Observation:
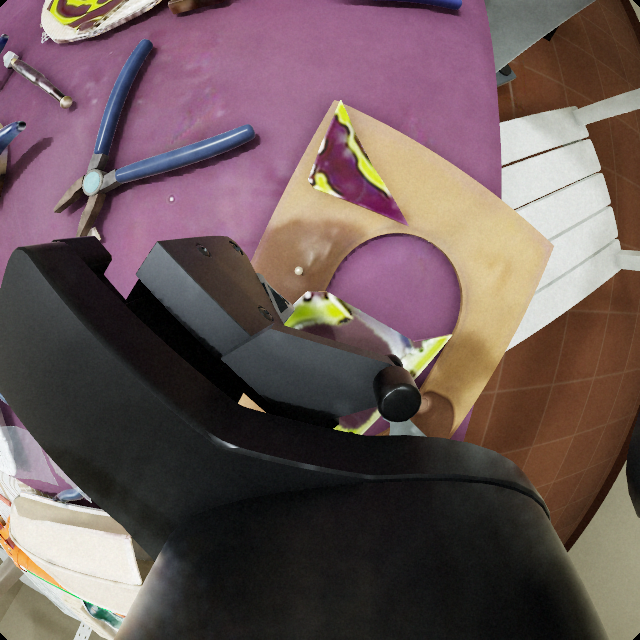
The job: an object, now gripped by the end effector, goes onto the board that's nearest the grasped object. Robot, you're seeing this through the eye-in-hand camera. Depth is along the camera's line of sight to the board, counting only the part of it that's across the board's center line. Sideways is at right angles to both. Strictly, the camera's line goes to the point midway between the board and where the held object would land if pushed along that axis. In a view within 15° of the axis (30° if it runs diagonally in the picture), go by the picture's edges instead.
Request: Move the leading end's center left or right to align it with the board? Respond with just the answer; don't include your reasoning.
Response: right
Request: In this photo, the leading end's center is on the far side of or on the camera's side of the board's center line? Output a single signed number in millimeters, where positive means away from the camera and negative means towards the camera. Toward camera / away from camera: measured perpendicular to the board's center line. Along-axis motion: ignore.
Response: -17.9
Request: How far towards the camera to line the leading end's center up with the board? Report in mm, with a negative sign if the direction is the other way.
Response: -17.9
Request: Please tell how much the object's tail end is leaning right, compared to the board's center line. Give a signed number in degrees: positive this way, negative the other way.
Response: 8
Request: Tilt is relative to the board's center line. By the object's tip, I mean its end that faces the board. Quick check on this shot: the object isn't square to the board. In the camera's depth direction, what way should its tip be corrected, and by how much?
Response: Toward the camera, 4°
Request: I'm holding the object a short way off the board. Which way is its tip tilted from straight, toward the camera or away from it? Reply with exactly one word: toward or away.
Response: away
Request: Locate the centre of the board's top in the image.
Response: (373, 355)
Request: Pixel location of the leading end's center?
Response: (332, 363)
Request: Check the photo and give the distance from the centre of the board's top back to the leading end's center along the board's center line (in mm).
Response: 30.9 mm
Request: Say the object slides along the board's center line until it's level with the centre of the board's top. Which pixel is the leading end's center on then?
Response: (328, 342)
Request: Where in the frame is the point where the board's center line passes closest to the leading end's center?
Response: (386, 378)
